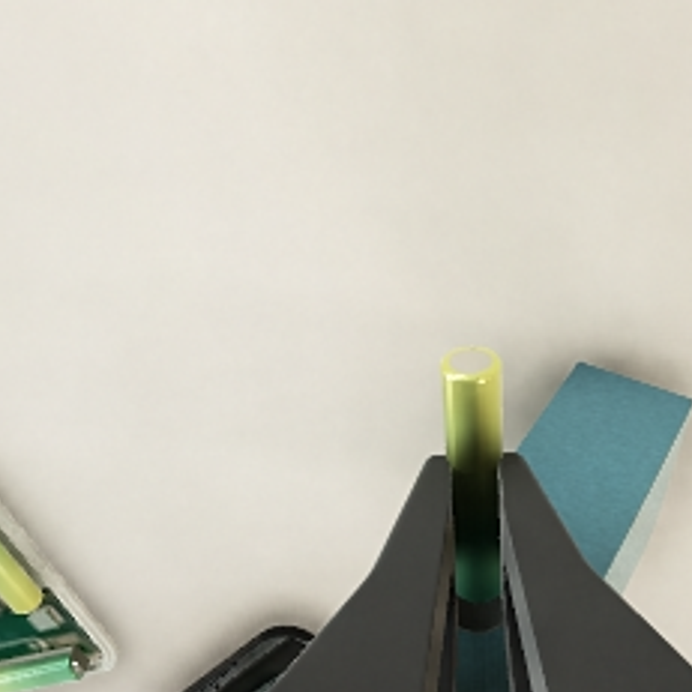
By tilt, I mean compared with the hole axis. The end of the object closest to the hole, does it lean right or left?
It leans right.
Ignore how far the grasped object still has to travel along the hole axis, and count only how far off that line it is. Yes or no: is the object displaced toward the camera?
No
